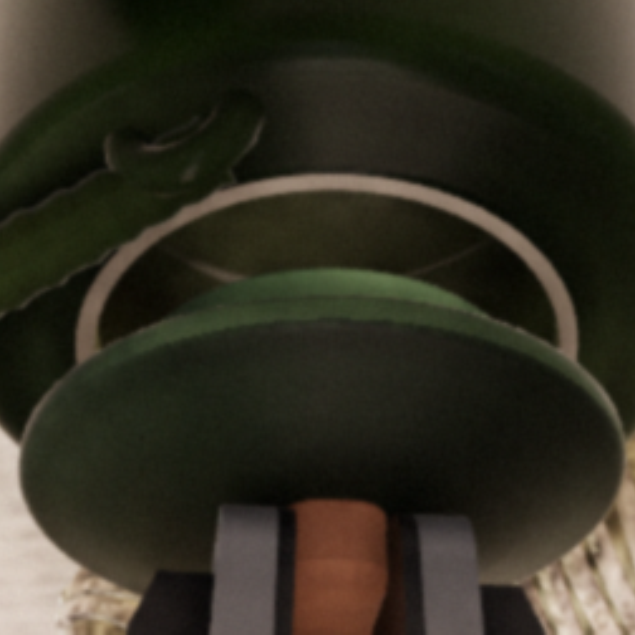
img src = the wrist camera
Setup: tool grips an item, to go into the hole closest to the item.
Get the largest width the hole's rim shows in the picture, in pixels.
461

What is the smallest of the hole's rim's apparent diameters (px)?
307

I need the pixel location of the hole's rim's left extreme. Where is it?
[94, 367]

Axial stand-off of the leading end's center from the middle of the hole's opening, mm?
6 mm

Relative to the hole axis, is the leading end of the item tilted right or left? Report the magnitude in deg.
0°

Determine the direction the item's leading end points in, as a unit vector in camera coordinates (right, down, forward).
[-0.05, -0.74, 0.67]

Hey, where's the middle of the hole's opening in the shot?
[329, 365]

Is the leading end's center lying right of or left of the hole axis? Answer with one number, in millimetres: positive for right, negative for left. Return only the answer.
0

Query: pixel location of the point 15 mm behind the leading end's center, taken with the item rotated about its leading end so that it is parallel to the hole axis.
[325, 503]

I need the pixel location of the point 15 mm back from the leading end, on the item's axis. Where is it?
[326, 513]

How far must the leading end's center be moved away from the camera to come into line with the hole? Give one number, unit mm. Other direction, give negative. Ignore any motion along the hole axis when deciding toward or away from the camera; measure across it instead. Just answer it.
3

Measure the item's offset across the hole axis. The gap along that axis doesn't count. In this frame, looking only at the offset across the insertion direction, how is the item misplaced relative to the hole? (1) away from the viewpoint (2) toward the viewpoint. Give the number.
2

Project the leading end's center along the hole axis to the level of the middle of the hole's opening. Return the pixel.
[325, 348]

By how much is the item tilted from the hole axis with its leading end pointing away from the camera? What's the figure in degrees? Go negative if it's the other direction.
-7

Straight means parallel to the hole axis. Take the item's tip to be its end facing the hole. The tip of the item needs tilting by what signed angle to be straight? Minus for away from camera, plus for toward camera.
-7°

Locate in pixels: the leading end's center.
[325, 387]

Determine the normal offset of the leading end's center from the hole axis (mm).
3
